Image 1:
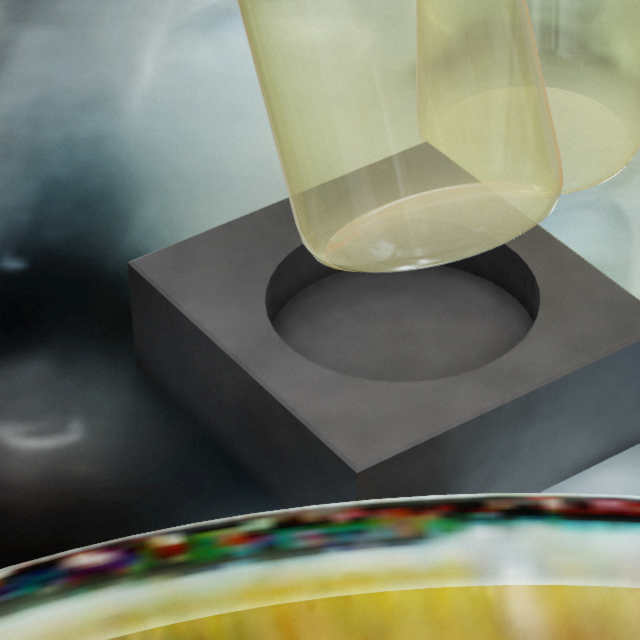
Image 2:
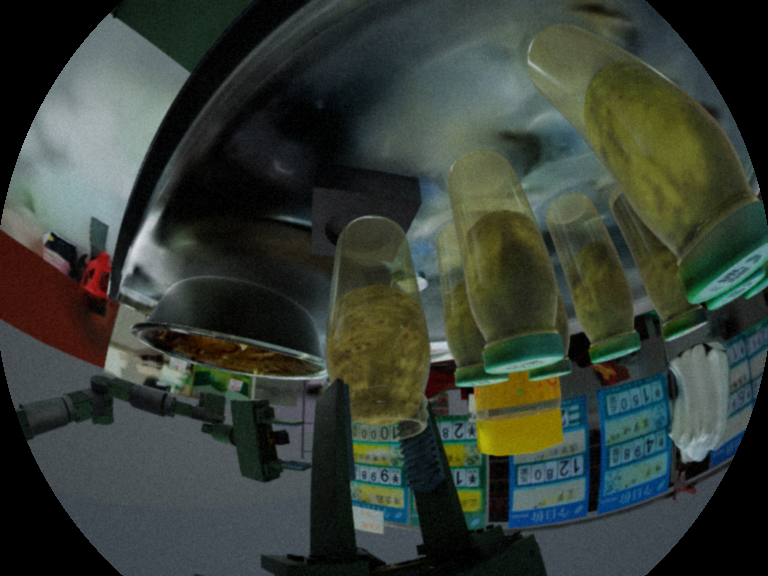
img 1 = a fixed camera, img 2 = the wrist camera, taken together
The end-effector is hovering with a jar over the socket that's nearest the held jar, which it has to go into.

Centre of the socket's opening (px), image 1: (402, 296)
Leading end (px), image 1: (436, 226)
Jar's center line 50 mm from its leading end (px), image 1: (386, 19)
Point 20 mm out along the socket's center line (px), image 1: (401, 224)
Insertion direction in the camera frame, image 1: [0.02, 0.80, 0.60]
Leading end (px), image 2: (372, 243)
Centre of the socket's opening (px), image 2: (359, 232)
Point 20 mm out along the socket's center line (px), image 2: (358, 250)
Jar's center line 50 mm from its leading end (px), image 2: (374, 281)
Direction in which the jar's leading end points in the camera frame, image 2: [-0.06, -0.68, 0.73]
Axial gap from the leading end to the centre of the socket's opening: 13 mm
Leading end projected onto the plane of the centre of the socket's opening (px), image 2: (372, 232)
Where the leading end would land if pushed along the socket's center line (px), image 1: (436, 271)
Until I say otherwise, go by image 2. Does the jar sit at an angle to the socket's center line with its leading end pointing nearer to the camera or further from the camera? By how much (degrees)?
Further, 20 degrees
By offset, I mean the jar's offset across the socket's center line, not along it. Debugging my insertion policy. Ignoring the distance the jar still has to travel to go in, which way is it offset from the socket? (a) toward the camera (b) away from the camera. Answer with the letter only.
a
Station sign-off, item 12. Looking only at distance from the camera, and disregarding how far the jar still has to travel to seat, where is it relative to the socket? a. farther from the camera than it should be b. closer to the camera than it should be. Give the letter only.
b
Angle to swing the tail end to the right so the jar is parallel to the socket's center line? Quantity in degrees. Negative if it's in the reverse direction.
-1
